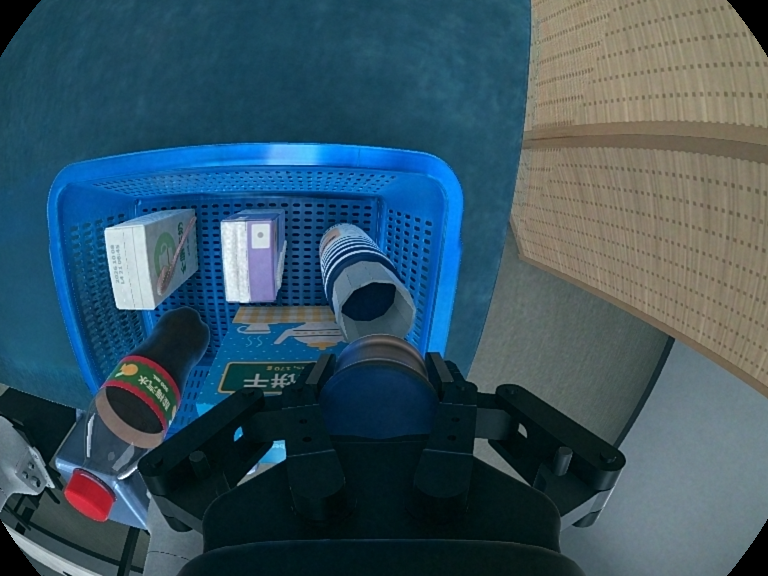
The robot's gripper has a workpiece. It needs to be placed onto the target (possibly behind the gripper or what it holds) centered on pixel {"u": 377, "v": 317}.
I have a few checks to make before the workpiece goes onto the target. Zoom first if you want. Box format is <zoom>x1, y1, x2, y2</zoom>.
<zoom>270, 270, 500, 500</zoom>
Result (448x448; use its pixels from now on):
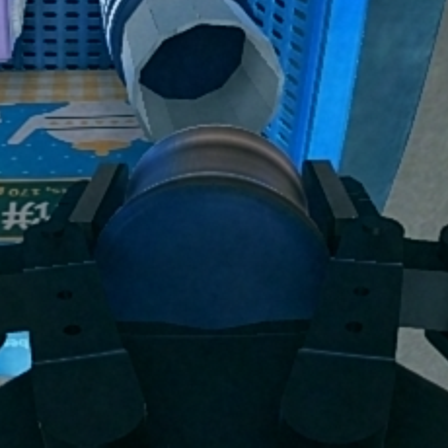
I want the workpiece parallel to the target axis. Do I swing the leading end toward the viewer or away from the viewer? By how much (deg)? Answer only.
Toward, 14°
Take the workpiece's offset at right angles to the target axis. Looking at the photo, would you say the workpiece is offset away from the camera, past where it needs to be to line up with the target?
Yes
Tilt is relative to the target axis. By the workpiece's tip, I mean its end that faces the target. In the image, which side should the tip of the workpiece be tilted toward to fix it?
Left
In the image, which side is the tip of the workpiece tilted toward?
Right
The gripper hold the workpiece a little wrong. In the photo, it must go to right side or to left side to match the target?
Right side
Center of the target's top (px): (209, 92)
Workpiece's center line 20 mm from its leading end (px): (213, 249)
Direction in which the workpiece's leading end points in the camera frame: [0.02, -0.18, 0.98]
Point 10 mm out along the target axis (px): (217, 109)
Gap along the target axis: 14.5 mm
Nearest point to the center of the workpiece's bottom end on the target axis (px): (221, 117)
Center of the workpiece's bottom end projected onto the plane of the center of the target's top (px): (204, 179)
